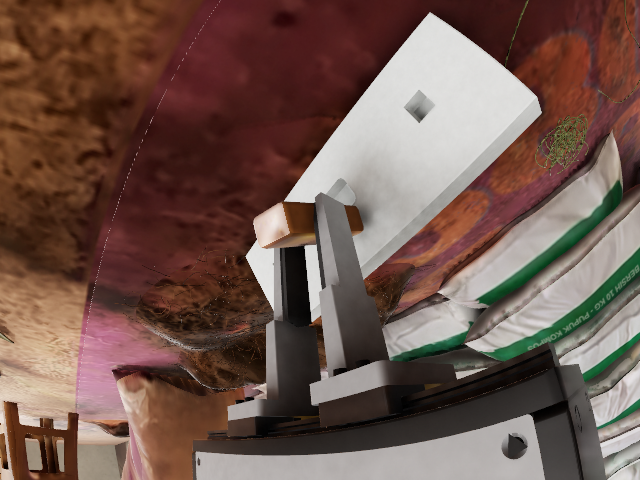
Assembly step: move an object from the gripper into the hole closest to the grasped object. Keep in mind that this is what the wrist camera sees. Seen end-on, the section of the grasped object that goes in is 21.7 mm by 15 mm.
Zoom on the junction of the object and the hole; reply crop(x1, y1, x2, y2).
crop(180, 90, 400, 310)
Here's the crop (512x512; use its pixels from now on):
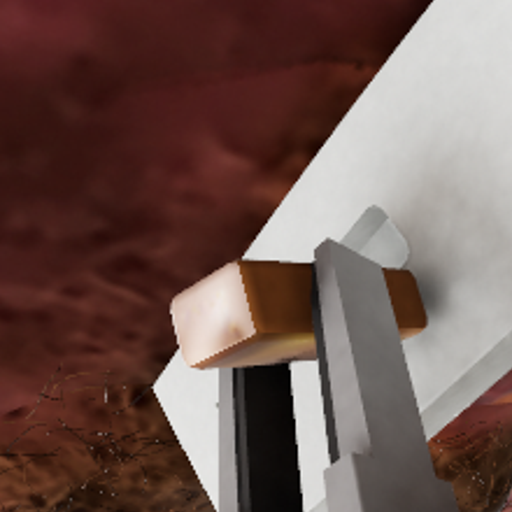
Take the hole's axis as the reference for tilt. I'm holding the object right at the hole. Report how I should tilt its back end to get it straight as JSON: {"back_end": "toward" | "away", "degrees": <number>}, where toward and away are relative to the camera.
{"back_end": "away", "degrees": 2}
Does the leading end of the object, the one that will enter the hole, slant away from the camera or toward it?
away
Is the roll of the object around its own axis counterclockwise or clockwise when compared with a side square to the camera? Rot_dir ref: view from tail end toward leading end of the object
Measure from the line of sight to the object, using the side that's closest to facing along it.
Counterclockwise
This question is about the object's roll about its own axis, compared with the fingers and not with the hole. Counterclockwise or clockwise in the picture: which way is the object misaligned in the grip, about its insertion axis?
clockwise
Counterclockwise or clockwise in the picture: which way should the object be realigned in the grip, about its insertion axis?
counterclockwise
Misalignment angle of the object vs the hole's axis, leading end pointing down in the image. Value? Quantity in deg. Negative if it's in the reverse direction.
4
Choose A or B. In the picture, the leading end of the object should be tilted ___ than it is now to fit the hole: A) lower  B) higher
B
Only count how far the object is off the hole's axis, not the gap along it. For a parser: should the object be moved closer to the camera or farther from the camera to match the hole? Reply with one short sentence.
It should be moved farther from the camera.
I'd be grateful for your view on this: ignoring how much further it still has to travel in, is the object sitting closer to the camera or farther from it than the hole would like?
closer
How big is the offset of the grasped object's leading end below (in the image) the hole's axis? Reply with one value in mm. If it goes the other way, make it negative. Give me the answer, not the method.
13
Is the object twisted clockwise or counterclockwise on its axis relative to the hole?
Clockwise
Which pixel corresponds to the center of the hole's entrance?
(365, 259)
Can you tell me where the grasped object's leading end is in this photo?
(389, 313)
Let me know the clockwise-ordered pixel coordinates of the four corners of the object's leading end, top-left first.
(348, 300), (415, 268), (433, 327), (363, 355)
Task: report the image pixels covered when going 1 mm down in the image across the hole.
4.3
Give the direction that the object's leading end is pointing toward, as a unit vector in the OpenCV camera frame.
[0.65, -0.05, 0.76]
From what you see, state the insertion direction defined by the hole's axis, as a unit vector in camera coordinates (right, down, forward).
[0.68, -0.11, 0.73]
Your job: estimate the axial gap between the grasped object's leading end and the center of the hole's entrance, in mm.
2 mm
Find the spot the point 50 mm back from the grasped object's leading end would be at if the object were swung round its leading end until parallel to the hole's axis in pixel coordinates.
(215, 335)
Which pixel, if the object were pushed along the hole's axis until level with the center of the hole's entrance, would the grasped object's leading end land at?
(395, 312)
